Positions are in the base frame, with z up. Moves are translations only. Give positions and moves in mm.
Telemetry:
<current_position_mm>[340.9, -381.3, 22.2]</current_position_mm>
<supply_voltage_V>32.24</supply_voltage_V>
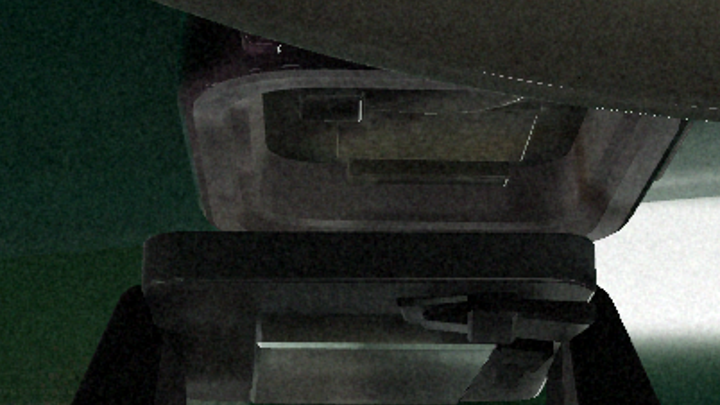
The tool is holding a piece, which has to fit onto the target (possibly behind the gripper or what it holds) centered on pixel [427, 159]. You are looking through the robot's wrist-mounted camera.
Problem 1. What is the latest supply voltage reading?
32.24 V

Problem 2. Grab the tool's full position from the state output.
[340.9, -381.3, 22.2]

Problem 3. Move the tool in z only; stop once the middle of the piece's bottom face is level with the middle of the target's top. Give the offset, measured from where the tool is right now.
[0.0, 0.0, -11.6]

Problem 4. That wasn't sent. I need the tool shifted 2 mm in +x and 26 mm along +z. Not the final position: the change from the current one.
[2.0, 0.0, 26.0]
